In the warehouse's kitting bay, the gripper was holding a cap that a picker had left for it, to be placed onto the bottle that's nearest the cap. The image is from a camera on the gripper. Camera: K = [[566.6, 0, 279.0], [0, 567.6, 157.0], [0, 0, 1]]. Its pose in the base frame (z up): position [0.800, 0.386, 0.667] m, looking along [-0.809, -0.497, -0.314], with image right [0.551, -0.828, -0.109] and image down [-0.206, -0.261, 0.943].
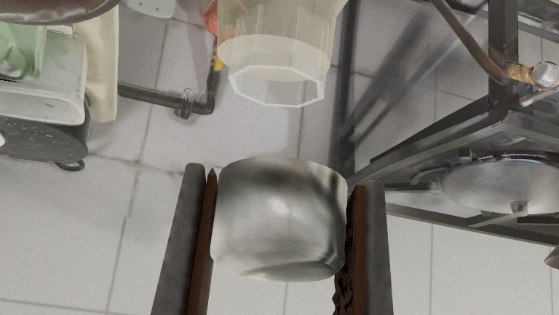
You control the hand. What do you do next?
Swing the cap's rear end 7 degrees to the far side, pivoting on its leading end. Shift the cap 0.40 cm left. Then push it straight on.
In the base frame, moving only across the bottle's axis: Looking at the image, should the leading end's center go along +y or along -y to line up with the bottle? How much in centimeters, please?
+y, 0.34 cm
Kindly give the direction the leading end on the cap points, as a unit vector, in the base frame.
[-0.11, -0.04, -0.99]
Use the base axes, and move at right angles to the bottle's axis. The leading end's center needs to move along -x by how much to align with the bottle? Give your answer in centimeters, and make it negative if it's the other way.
+0.22
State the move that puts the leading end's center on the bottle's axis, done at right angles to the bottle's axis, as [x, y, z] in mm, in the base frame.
[-2.2, 3.4, 0.0]
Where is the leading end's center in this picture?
[282, 183]
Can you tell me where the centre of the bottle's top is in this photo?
[277, 88]
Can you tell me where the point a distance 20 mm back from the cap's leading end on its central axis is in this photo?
[275, 268]
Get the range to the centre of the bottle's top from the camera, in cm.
14.1 cm
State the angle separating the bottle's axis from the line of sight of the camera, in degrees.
65 degrees
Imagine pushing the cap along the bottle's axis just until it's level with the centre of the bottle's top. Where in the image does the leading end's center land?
[293, 89]
